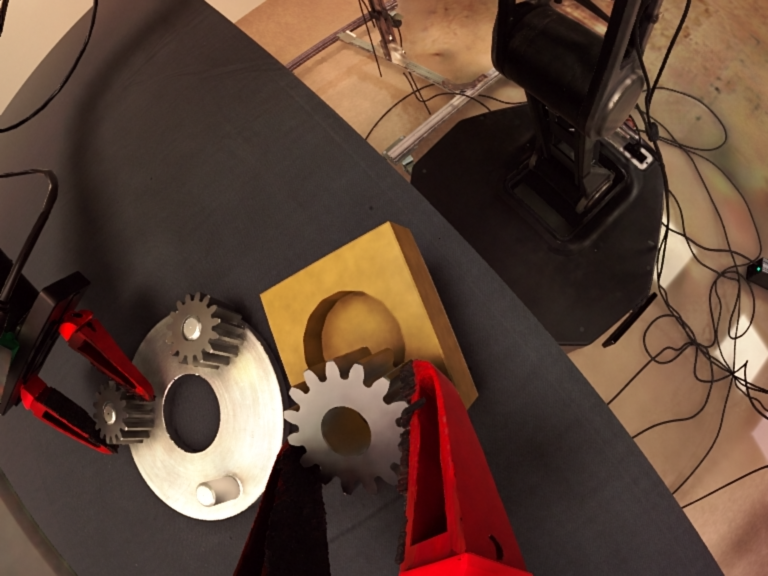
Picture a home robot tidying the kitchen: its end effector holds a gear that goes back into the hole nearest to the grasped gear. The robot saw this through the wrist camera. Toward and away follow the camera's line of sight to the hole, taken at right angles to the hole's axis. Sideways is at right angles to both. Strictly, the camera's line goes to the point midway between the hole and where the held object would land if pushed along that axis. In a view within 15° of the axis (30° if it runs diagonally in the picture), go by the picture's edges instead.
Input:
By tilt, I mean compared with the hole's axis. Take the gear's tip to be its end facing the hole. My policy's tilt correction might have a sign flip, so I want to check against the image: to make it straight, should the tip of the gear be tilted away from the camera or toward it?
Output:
The tip should be tilted toward the camera.

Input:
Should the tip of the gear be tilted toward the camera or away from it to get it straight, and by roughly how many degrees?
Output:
Toward the camera, 4°

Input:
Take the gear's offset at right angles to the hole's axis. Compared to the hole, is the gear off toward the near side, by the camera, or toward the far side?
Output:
Toward the near side, 6.3 mm.

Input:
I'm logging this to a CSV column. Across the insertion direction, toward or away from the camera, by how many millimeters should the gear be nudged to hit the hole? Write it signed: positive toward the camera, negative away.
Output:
-6.3

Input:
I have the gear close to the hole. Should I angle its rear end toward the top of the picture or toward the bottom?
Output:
Top

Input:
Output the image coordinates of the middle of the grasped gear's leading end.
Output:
[377, 406]

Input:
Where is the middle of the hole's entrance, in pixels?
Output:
[350, 348]

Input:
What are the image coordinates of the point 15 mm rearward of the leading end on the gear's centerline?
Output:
[359, 420]

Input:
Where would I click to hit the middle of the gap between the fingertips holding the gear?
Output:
[366, 410]

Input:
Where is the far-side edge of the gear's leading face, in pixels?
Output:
[328, 424]

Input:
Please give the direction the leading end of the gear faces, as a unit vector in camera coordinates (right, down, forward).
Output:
[0.34, -0.01, 0.94]

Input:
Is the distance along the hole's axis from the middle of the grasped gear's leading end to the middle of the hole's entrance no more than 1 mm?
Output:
no

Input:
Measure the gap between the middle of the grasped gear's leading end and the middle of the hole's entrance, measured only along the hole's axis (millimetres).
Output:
9.6

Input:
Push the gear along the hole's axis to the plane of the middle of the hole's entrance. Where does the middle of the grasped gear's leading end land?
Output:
[388, 399]

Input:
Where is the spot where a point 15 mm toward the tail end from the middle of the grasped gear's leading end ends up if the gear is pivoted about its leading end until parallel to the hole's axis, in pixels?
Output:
[356, 419]
